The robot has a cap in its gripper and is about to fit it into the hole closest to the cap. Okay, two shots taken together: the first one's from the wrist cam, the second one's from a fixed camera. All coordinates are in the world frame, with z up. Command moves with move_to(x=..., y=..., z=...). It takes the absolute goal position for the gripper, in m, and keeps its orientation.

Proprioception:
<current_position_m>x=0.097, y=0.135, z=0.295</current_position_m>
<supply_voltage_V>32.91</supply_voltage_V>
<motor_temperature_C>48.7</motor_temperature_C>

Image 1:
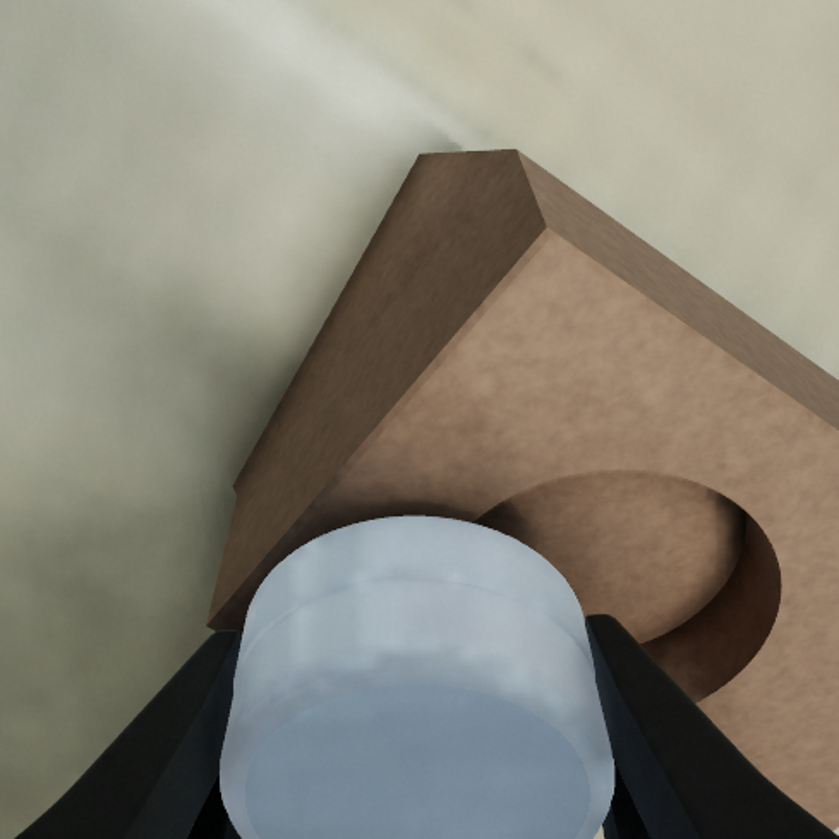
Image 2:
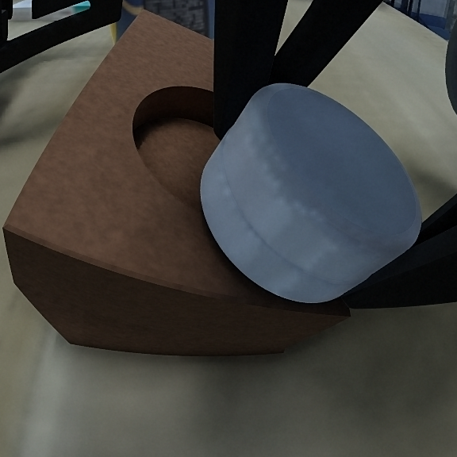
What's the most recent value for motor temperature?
48.7 C
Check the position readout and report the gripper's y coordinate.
0.135 m
